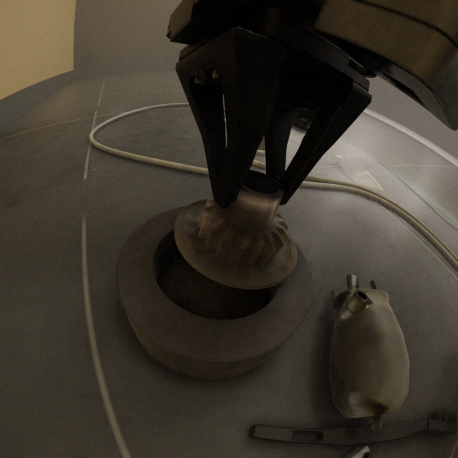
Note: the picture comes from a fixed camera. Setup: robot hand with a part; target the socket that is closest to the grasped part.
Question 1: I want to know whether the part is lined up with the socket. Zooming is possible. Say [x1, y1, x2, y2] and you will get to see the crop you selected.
[80, 160, 320, 400]
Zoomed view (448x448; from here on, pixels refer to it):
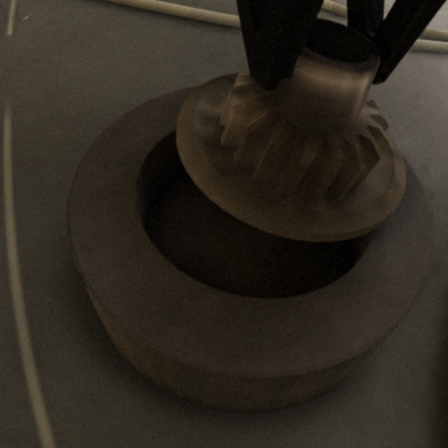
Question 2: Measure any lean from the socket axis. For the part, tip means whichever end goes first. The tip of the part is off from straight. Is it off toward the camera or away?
toward
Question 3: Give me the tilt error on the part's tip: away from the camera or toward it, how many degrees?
Toward the camera, 2.4°
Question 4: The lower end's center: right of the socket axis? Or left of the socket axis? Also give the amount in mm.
Right, 9.3 mm
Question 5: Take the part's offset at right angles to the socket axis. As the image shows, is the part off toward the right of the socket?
Yes
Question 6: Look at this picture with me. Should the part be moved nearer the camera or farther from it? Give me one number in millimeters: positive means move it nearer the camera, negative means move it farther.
+12.3 mm
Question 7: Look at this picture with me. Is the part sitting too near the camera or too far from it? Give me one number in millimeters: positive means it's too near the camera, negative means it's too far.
-12.3 mm
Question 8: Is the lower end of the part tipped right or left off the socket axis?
Left
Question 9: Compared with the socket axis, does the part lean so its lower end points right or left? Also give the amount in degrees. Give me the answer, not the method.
Left, 5.7°
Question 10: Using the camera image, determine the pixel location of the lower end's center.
(291, 150)
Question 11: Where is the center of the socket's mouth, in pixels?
(256, 190)
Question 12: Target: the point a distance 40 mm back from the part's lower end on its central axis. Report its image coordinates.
(325, 53)
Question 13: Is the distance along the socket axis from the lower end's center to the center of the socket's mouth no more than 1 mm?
No
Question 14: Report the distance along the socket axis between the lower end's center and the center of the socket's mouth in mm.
9.9 mm
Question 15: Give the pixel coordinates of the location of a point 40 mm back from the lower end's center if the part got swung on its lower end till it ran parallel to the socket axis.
(311, 52)
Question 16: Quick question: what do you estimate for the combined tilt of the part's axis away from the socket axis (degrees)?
6.2°
